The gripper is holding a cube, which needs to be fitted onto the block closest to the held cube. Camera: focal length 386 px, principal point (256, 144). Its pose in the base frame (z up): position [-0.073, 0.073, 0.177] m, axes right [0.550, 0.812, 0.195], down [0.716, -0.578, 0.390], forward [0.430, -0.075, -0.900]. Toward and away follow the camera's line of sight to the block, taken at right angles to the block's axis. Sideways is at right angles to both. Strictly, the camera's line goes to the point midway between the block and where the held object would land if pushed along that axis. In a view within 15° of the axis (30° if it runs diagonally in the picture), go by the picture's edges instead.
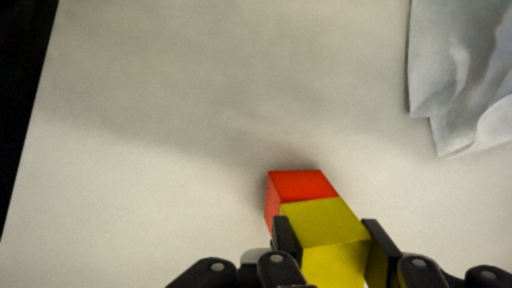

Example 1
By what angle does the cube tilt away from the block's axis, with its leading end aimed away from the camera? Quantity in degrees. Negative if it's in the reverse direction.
-3.8
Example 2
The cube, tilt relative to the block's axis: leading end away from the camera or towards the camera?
towards
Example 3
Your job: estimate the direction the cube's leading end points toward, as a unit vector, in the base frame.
[-0.07, -0.01, -1.00]
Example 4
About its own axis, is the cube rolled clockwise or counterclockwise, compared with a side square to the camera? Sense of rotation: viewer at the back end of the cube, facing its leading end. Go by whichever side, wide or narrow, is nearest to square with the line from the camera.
clockwise
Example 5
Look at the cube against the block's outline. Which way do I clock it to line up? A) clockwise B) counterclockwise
A
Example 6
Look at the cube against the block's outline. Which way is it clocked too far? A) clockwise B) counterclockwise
B
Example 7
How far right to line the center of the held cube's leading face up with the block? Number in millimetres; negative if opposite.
0
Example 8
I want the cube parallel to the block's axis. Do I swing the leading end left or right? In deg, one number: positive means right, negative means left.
0.8
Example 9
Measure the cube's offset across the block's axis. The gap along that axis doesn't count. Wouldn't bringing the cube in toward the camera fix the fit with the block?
No
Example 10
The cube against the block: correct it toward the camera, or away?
away
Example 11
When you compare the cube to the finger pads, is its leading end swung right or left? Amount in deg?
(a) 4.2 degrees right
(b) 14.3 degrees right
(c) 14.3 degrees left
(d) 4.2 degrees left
c
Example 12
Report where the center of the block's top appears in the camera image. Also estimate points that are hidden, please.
(308, 225)
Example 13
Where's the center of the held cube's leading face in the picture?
(308, 226)
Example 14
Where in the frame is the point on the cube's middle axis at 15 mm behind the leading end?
(320, 248)
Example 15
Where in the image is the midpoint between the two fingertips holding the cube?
(322, 235)
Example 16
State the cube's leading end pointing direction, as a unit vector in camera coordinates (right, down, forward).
[-0.24, -0.43, 0.87]
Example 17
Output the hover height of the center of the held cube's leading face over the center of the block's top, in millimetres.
4
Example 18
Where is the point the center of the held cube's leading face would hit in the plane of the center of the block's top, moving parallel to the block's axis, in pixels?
(305, 222)
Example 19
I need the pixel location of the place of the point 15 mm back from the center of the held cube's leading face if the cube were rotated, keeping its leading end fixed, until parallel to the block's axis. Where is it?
(319, 247)
